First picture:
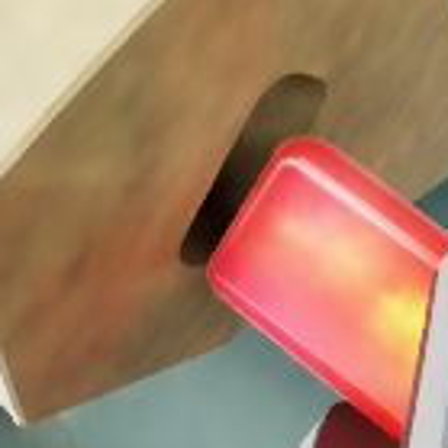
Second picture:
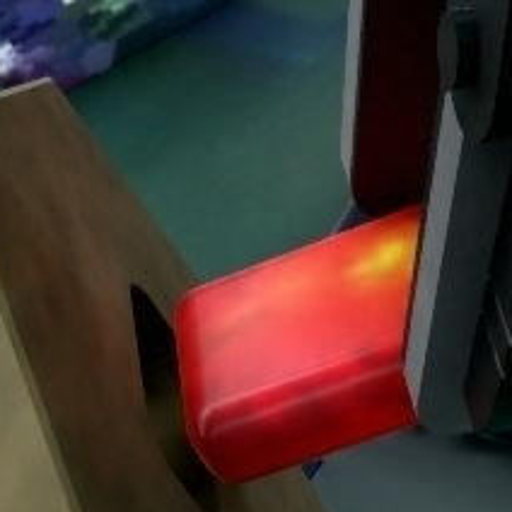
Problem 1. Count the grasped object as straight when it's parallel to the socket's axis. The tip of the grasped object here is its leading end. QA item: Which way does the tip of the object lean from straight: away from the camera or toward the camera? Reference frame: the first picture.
The tip leans 7° toward the camera.
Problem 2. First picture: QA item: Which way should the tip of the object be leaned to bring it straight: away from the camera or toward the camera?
The tip should be leaned 7° away from the camera.
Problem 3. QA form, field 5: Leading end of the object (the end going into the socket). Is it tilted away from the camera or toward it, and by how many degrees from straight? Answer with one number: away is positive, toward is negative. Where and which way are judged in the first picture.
-7°
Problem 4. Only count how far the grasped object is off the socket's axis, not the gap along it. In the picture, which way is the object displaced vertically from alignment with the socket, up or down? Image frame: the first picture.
Down
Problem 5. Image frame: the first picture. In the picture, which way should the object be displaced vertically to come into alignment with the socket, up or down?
Up
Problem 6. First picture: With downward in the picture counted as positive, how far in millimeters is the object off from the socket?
+3 mm
